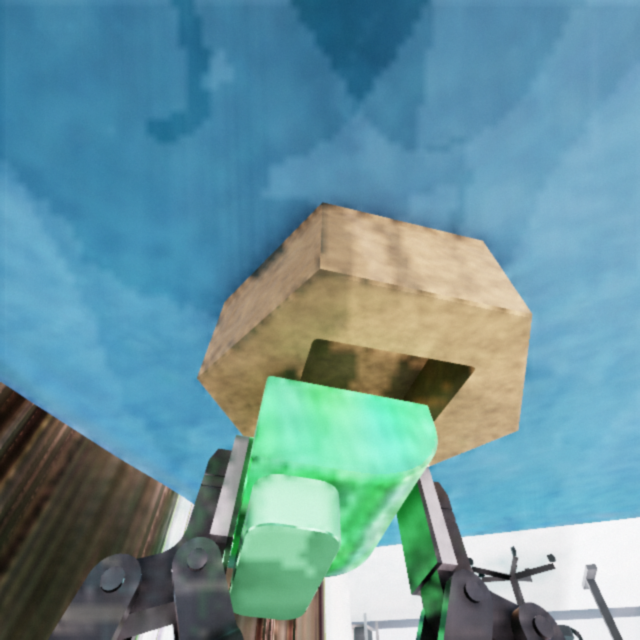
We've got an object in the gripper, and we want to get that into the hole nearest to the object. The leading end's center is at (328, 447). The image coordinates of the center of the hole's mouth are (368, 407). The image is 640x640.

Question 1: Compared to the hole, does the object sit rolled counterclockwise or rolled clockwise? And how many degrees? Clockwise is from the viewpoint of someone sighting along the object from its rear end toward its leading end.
0 deg
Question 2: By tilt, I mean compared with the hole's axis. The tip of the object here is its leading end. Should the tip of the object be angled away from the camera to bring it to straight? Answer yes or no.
no
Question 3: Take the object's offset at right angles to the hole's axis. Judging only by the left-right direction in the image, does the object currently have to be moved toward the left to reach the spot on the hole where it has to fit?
No
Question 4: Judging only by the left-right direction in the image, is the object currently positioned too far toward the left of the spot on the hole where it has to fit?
Yes
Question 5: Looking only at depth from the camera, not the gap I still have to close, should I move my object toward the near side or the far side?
Toward the near side.
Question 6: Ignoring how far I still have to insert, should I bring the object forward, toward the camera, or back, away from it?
I should bring it forward.
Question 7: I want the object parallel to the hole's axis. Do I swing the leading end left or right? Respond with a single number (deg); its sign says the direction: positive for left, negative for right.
-1
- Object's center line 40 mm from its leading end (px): (329, 551)
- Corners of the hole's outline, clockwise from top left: (313, 336), (477, 367), (406, 456), (281, 438)
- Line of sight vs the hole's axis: 55 deg
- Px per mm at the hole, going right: 2.4
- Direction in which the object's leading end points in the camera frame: [0.01, -0.52, 0.85]
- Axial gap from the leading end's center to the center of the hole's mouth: 12.9 mm
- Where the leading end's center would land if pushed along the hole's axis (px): (328, 420)
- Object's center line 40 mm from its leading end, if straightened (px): (327, 559)
